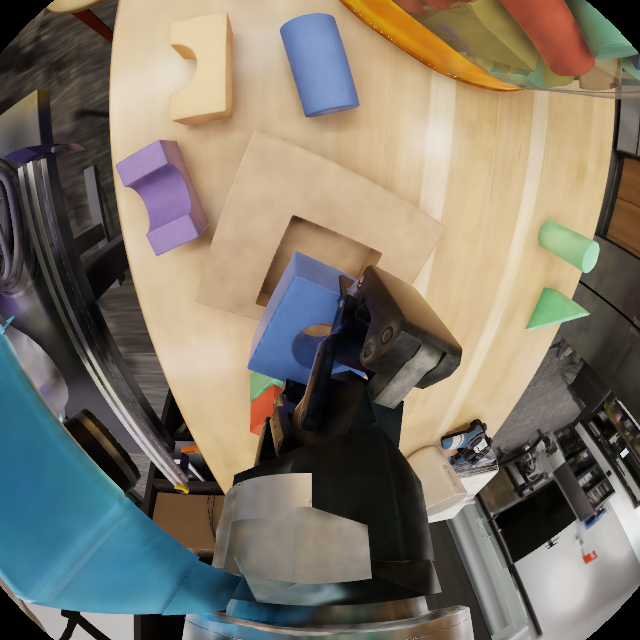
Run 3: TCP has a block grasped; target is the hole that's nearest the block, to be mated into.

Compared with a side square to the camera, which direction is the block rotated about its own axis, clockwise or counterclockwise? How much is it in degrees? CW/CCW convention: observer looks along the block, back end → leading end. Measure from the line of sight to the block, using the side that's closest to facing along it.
Clockwise, 34°
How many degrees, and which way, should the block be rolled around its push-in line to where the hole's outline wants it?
2° counterclockwise.
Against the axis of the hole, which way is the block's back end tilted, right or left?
Left
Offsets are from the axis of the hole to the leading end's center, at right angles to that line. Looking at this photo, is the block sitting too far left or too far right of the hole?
It's sitting too far left.
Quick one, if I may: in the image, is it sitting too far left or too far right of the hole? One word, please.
left
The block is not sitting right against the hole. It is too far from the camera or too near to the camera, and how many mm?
Too far from the camera, by 16.3 mm.
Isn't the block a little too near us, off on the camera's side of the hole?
No
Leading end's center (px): (319, 315)
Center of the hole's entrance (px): (318, 278)
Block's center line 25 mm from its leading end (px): (322, 336)
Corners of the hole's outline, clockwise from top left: (292, 214), (383, 253), (339, 330), (254, 304)
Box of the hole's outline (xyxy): [254, 214, 383, 330]
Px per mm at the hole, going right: 1.3
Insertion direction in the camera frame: [-0.17, -0.54, 0.82]
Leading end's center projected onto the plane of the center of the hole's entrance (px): (314, 298)
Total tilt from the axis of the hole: 6°
